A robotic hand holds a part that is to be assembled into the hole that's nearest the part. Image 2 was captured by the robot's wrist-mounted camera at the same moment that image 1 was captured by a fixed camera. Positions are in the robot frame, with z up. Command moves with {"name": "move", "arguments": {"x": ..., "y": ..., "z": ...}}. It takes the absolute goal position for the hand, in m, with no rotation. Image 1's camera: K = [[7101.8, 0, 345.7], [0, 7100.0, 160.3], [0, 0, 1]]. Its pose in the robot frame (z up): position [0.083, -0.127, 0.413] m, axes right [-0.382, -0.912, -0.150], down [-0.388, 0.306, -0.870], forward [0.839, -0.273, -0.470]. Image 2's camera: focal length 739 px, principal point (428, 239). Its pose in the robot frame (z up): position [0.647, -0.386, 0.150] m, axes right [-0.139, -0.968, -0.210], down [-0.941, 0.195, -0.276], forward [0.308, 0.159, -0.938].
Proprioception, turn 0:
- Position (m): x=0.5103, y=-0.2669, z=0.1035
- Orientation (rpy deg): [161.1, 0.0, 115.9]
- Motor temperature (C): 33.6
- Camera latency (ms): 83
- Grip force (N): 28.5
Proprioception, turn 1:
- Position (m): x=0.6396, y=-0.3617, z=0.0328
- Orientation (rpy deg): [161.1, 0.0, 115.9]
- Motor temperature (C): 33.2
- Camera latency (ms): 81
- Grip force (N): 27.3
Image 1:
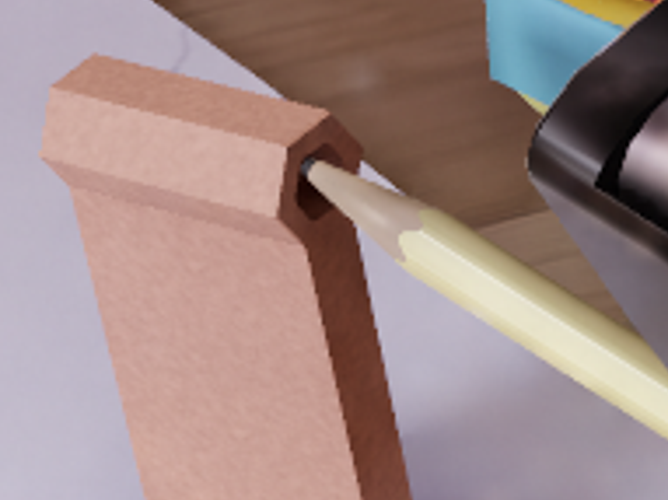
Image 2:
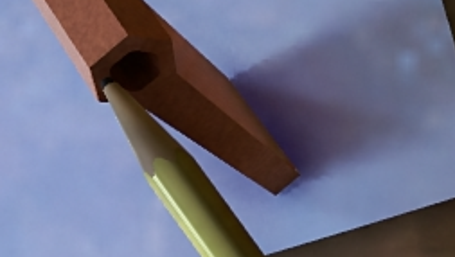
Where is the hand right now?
x=0.6396, y=-0.3617, z=0.0328
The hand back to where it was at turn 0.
{"name": "move", "arguments": {"x": 0.5103, "y": -0.2669, "z": 0.1035}}
